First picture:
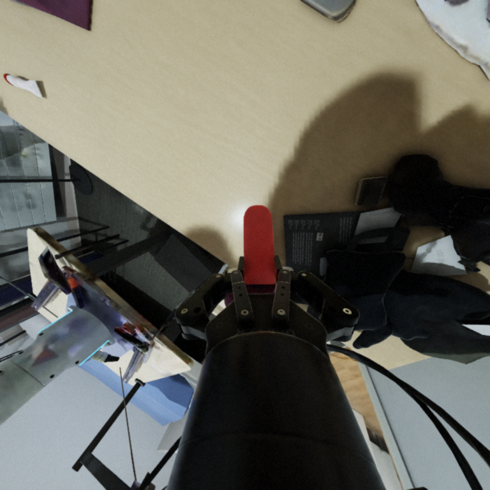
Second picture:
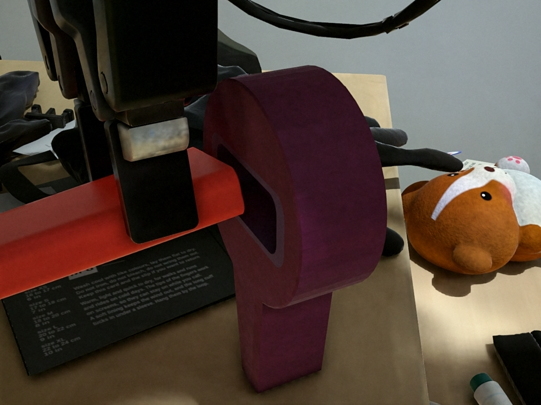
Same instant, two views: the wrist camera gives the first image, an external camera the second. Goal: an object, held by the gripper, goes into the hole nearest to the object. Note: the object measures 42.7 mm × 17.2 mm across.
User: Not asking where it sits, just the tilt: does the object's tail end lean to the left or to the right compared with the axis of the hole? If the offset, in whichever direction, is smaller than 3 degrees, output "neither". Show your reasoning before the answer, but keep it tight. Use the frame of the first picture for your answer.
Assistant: Leading end at (259, 281)
50 mm back along its center line: (258, 248)
If it were straight, that would be at (259, 250)
The difference has a component of 0.9 px to the left
At about 0.76 px/mm, that's 0.9 / 0.76 = 1.2 mm
Its tail end leans asin(1.2 / 50) = 1° that way, so its leading end points to the right
Final answer: neither
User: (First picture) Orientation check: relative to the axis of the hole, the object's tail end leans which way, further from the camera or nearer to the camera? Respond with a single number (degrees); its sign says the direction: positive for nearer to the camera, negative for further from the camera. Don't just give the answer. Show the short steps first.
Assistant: If it were straight, the object would be seen about 51° from end-on
It's seen about 57° from end-on
Its tail end leans 57 - 51 = 6° further from the camera, so its leading end points nearer to the camera
Final answer: -6
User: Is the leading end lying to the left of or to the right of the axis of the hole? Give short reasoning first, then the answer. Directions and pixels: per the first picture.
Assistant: Leading end at (259, 281), hole at (248, 281)
Gap along the axis ≈ 3.2 mm
Pushed straight in, it lands at (259, 282)
Its miss has a component of 11.1 px to the right
Scale that way ≈ 0.68 px/mm
Offset = 11.1 / 0.68 = 16.3 mm
Final answer: right
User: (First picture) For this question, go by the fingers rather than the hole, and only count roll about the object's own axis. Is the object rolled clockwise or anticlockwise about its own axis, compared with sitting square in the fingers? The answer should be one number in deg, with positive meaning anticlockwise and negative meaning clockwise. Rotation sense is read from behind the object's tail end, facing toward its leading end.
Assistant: -1
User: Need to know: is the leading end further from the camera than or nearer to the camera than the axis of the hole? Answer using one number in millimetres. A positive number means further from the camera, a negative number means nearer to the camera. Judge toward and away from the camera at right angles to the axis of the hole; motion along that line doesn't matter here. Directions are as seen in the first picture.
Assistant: -3.4
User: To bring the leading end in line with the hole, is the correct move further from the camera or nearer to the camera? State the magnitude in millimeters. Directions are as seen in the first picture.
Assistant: further, 3.4 mm
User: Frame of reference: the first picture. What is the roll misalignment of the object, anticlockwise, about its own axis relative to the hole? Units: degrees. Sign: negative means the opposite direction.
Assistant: 13
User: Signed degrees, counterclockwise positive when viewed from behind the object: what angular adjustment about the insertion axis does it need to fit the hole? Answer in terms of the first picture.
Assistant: -13
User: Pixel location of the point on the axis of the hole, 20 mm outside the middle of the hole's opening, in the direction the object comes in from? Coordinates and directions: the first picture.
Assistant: (248, 270)
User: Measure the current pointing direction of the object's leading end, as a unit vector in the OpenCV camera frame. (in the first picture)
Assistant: [0.06, 0.94, 0.32]
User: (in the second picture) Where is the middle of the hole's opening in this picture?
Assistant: (244, 195)
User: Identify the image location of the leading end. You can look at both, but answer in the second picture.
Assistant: (217, 178)
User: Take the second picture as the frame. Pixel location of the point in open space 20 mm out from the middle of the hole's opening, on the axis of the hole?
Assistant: (188, 209)
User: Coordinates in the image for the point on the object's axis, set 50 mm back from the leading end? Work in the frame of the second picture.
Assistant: (78, 225)
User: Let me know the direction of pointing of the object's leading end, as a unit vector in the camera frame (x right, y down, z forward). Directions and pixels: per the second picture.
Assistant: [0.87, -0.32, 0.37]
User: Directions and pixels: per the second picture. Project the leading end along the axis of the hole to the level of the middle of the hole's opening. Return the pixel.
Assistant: (225, 176)
